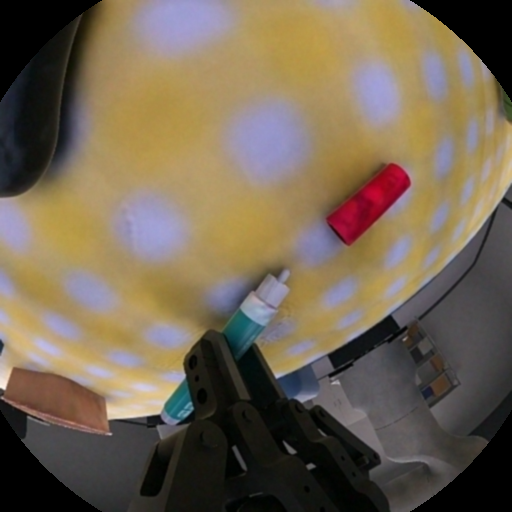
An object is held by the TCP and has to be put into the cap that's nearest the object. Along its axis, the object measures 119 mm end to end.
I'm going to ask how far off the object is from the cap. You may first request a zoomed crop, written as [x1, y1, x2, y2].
[200, 190, 370, 360]
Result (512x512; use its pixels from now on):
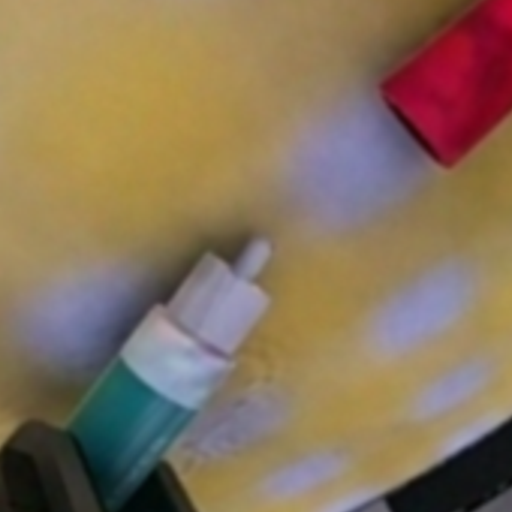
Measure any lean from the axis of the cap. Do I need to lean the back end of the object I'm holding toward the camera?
No.
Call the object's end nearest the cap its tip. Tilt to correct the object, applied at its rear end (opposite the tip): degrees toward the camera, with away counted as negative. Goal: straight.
-13.3°
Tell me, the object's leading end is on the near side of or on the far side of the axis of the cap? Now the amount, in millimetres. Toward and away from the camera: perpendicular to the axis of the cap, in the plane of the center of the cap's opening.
Can't tell exactly from this view: somewhere between 18.0 mm to the near side and 4.0 mm to the far side. A closer look or another angle would help.
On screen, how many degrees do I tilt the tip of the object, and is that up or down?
14.4°, down
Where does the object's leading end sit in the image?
x=268, y=237
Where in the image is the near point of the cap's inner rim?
x=415, y=126
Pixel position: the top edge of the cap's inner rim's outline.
x=381, y=93
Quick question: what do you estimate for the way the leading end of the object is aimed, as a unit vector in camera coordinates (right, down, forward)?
[0.59, -0.81, -0.01]
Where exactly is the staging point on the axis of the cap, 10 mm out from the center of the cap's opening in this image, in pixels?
x=361, y=173
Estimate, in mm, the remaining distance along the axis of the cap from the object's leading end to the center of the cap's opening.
27.0 mm
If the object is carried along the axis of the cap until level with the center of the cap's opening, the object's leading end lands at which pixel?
x=404, y=119
